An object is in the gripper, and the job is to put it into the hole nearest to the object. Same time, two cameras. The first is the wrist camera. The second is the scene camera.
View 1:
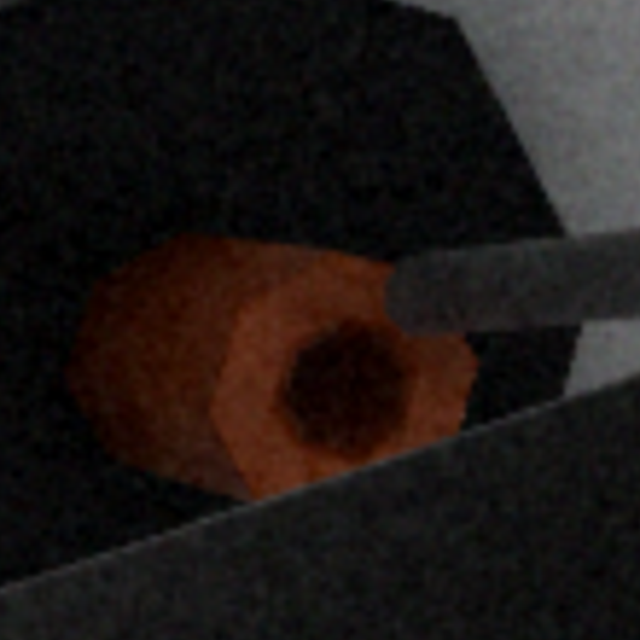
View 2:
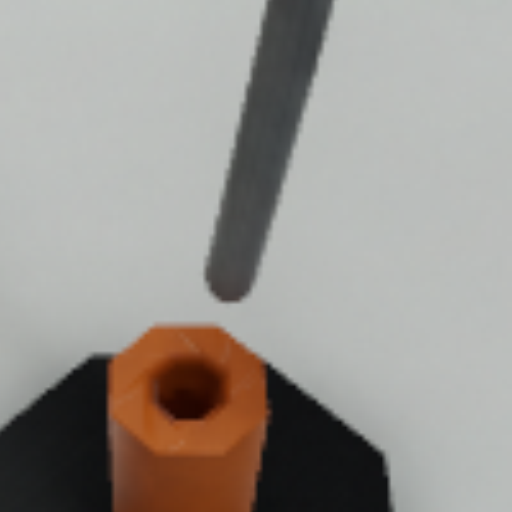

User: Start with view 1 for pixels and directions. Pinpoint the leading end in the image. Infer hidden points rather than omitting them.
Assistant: [411, 296]
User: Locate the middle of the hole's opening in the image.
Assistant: [346, 387]
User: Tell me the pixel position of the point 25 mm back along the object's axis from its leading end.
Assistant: [564, 281]
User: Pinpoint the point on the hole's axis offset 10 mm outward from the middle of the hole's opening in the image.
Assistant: [389, 396]
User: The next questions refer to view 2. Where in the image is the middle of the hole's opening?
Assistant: [188, 386]
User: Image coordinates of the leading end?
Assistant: [226, 290]
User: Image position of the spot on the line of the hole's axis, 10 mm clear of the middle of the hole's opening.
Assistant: [190, 340]
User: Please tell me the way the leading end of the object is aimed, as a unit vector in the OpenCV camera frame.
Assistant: [-0.06, 0.56, 0.82]
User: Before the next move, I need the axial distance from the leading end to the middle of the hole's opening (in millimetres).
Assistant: 12 mm
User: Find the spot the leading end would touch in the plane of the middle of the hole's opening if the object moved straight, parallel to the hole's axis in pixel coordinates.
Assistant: [221, 346]
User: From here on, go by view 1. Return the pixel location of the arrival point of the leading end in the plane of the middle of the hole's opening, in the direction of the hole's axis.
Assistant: [360, 289]
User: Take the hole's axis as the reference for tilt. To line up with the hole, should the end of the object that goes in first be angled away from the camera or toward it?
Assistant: away
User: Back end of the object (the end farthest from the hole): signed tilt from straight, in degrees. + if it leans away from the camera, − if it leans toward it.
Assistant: 4°
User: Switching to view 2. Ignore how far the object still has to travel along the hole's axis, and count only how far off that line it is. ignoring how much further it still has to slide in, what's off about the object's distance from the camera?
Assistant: it's too far
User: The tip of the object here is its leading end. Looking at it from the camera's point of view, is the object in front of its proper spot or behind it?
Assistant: behind
